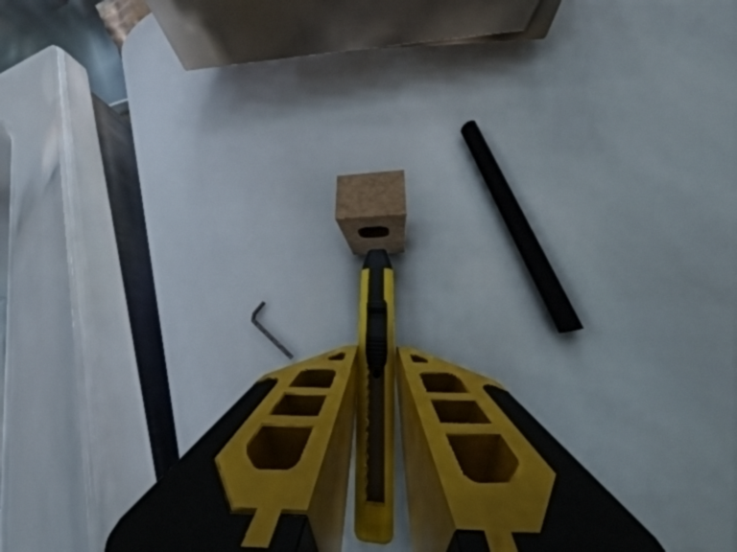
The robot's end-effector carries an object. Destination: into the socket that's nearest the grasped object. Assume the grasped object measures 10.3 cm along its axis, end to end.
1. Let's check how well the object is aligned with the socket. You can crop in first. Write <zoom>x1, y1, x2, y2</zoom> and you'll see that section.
<zoom>270, 180, 460, 370</zoom>
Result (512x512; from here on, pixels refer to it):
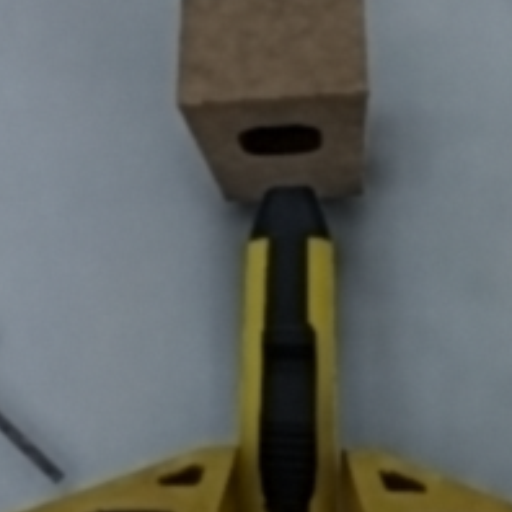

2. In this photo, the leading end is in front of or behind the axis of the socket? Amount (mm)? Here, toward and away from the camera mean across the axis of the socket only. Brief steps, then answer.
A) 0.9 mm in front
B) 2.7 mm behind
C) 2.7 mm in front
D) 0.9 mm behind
Leading end at [291, 193], socket at [280, 141]
Gap along the axis ≈ 11.8 mm
Pushed straight in, it lands at [290, 133]
Its miss has a component of 7.0 px toward the viewer
Scale that way ≈ 2.56 px/mm
Offset = 7.0 / 2.56 = 2.7 mm
=> C

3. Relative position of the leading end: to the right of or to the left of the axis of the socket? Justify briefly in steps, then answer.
Leading end at [291, 193], socket at [280, 141]
Gap along the axis ≈ 11.8 mm
Pushed straight in, it lands at [290, 133]
Its miss has a component of 10.3 px to the right
Scale that way ≈ 5.41 px/mm
Offset = 10.3 / 5.41 = 1.9 mm
=> right

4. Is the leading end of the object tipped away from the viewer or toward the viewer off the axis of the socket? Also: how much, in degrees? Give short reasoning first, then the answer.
If it were straight, the object would be seen about 67° from end-on
It's seen about 64° from end-on
Its back end leans 67 - 64 = 3° toward the viewer, so its leading end points away from the viewer
=> 3° away

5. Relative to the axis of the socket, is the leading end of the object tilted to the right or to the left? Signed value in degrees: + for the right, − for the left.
1

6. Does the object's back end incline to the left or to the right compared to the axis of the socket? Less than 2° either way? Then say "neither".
neither

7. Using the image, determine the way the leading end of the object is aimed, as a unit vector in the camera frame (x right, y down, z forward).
[0.02, -0.94, 0.34]
